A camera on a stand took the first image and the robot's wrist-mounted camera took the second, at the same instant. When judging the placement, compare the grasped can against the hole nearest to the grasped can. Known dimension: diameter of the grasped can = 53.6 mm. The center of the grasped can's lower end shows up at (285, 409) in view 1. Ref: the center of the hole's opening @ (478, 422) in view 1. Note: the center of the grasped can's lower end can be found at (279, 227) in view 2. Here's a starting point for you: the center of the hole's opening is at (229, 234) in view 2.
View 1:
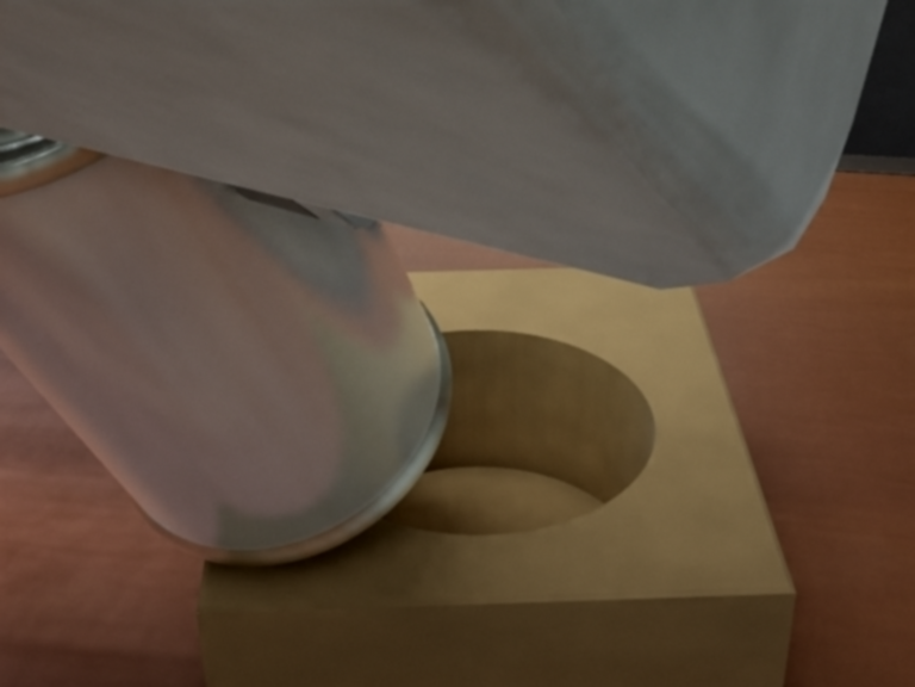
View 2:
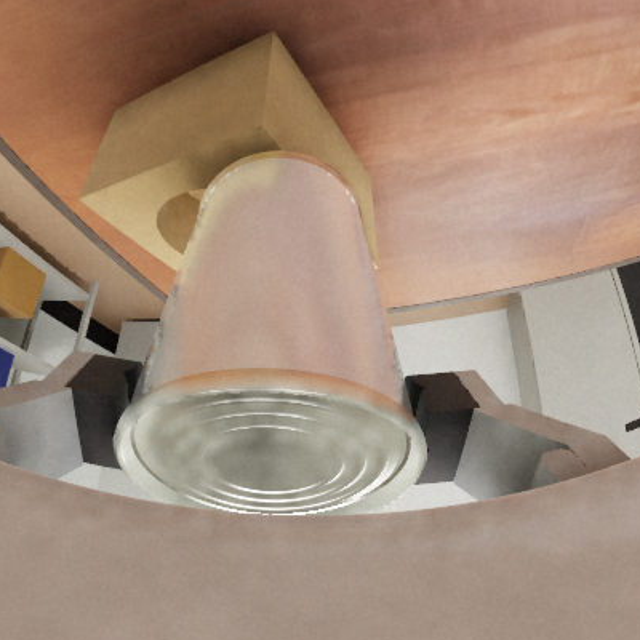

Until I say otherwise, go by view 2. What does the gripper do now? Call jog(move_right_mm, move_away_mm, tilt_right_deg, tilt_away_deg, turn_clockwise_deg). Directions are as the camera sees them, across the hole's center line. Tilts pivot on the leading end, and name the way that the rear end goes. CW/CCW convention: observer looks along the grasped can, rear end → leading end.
jog(-17.3, 27.7, 1, 27, 0)
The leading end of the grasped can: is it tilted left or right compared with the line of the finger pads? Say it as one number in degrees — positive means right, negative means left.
0
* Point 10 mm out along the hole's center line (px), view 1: (477, 372)
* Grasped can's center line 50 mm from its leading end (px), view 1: (154, 209)
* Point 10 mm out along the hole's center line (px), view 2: (226, 256)
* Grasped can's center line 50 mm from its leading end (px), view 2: (275, 334)
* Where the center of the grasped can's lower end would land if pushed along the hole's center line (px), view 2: (281, 197)
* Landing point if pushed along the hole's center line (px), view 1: (290, 472)
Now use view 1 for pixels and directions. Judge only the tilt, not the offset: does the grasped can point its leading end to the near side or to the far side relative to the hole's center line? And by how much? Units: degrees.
Far side, 23°
